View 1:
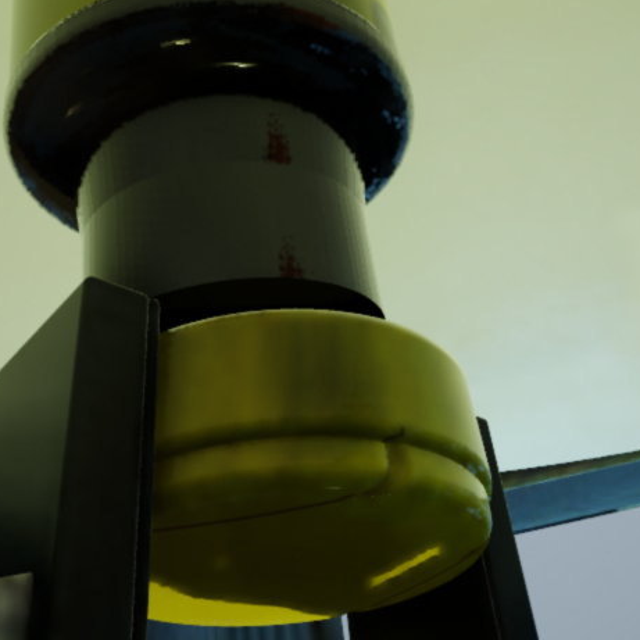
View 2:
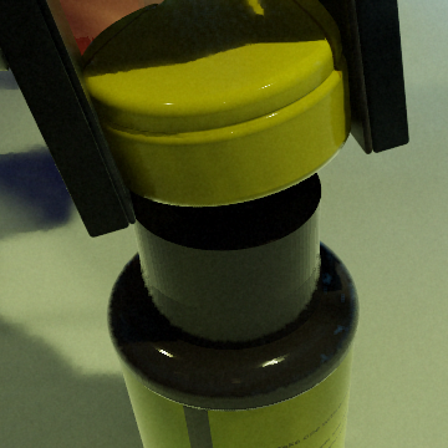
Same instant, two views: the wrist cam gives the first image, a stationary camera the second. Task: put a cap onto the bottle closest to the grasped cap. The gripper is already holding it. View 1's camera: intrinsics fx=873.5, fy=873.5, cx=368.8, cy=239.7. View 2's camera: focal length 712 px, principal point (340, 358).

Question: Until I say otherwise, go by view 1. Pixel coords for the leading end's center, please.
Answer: (279, 415)
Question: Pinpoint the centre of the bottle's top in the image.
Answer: (239, 350)
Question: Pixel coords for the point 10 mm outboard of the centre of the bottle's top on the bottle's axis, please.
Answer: (247, 438)
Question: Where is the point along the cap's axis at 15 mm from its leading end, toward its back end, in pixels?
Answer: (285, 559)
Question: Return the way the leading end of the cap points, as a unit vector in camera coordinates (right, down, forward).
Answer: [-0.11, -0.78, 0.61]
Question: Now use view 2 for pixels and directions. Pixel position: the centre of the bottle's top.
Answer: (225, 186)
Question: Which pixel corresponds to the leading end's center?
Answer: (231, 132)
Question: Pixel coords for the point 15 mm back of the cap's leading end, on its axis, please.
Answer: (208, 43)
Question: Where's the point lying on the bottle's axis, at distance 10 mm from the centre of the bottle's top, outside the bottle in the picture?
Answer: (220, 134)
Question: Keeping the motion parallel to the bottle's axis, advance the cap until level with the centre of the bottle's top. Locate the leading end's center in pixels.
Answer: (234, 174)
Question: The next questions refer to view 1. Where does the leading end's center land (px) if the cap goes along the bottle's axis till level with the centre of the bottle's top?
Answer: (271, 343)
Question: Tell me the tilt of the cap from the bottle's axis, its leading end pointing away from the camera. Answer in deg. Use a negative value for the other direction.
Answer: 8
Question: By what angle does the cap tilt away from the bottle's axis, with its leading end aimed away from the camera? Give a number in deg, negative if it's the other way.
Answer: 8
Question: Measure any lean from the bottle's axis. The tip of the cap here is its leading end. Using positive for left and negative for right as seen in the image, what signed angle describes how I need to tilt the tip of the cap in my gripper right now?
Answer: 3°
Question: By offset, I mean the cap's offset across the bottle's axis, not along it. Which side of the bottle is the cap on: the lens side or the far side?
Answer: the lens side
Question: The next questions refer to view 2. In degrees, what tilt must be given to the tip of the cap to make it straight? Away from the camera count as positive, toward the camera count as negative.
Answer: +3°
